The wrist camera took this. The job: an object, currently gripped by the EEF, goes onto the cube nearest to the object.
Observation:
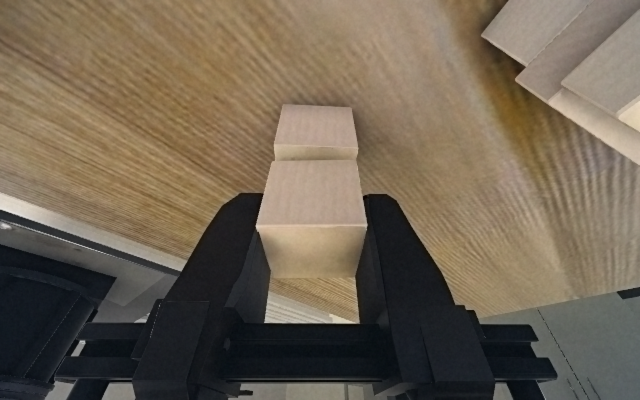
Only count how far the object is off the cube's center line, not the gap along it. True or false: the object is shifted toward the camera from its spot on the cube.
False
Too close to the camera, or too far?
Too far.
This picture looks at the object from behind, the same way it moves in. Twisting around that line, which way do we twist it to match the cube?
Clockwise.
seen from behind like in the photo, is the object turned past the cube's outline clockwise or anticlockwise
anticlockwise
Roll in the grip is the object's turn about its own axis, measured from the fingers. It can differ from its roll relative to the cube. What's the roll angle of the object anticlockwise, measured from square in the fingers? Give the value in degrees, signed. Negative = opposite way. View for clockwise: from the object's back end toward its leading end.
2
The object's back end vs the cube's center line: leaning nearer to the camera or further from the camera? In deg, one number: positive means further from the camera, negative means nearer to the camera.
-1
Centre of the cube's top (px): [315, 178]
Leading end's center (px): [315, 189]
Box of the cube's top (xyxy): [272, 144, 359, 204]
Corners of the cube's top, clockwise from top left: [272, 144], [359, 147], [348, 204], [279, 202]
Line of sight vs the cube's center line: 43 deg
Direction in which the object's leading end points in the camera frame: [0.00, -0.73, 0.69]
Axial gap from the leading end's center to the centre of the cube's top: 4 mm
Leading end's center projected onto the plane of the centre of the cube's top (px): [315, 181]
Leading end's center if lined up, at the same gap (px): [314, 185]
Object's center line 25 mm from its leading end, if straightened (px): [313, 245]
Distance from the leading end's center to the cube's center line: 2 mm
